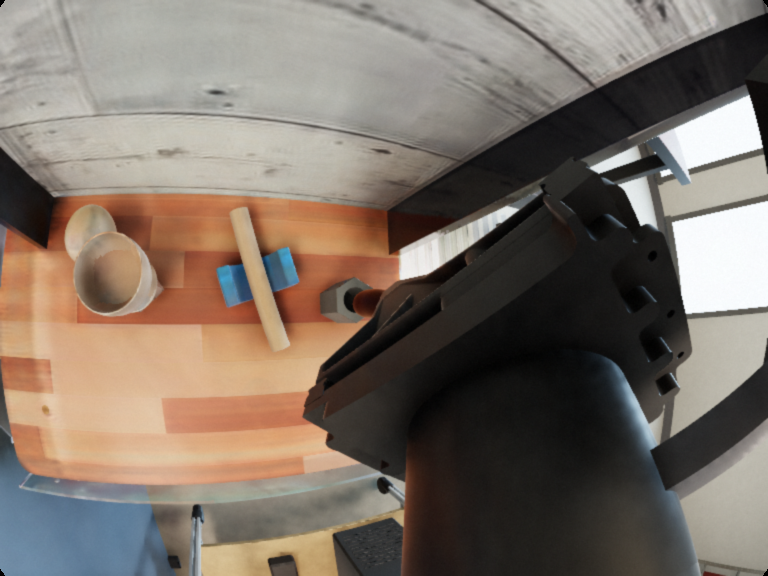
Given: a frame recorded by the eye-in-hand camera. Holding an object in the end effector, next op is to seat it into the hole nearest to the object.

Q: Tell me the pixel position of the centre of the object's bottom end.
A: (364, 304)

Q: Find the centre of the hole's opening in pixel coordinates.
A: (355, 299)

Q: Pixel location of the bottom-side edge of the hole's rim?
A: (357, 312)

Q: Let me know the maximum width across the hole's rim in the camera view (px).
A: 26 px

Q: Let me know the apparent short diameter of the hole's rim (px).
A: 24 px

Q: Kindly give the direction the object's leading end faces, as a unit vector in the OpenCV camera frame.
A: [-0.43, 0.06, 0.90]

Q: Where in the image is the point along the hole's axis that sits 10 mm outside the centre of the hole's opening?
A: (360, 299)

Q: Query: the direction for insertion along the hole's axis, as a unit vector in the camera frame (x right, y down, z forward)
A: [-0.45, 0.10, 0.88]

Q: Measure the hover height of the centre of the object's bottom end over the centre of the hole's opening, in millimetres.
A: 25.6 mm

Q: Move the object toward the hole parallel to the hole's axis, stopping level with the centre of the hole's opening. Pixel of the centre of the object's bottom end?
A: (350, 305)

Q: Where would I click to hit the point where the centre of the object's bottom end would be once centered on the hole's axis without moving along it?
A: (369, 297)

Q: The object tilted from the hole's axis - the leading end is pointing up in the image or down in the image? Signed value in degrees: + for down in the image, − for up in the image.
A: -2

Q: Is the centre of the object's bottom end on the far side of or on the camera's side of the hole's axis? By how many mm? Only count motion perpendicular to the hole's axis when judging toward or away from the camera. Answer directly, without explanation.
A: Camera's side, 4.9 mm

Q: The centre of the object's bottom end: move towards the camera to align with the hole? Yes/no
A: No
